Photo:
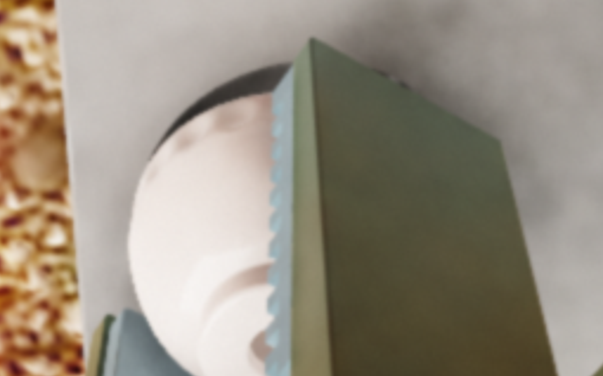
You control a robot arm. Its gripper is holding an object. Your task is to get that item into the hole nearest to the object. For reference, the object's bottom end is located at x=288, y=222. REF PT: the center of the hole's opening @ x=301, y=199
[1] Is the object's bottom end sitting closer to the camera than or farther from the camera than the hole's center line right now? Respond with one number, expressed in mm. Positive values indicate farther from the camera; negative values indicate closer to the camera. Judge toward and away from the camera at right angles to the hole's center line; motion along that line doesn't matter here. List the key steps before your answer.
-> Leading end at x=288, y=222, hole at x=301, y=199
Gap along the axis ≈ 4.5 mm
Pushed straight in, it lands at x=282, y=199
Its miss has a component of 4.3 px closer to the camera
Scale that way ≈ 6.99 px/mm
Offset = 4.3 / 6.99 = 0.6 mm
Answer: -0.6
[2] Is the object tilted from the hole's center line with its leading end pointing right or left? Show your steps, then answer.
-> Leading end at x=288, y=222
10 mm back along its center line: x=286, y=277
If it were straight, that would be at x=301, y=278
The difference has a component of 14.5 px left
At about 9.31 px/mm, that's 14.5 / 9.31 = 1.6 mm
Its tail end leans asin(1.6 / 10) = 9° that way, so its leading end points right
Answer: right
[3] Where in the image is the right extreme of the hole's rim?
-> x=458, y=159
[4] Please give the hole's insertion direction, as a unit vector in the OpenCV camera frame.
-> [-0.12, -0.58, 0.80]
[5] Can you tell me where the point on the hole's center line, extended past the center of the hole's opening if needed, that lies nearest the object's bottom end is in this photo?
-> x=307, y=222
